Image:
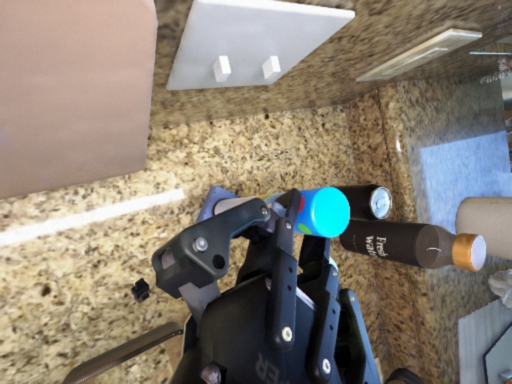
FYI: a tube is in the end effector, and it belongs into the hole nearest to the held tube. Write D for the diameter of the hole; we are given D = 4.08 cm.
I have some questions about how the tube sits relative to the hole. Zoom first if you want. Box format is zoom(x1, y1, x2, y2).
zoom(170, 160, 270, 260)
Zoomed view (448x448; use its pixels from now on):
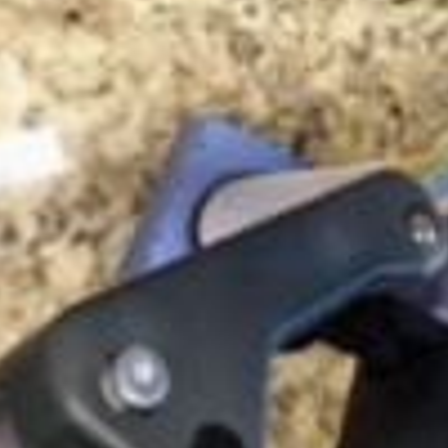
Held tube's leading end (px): [248, 229]
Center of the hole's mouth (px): [249, 234]
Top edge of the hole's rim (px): [259, 175]
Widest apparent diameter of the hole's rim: 118 px
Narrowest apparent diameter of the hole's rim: 111 px
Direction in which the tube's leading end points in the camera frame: [-0.43, 0.08, 0.90]
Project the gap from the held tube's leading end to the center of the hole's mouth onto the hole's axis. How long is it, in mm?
Unclear at this size: roughly 0 to 18 mm. A closer look would help.
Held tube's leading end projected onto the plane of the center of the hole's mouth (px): [236, 227]
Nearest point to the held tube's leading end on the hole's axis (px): [261, 236]
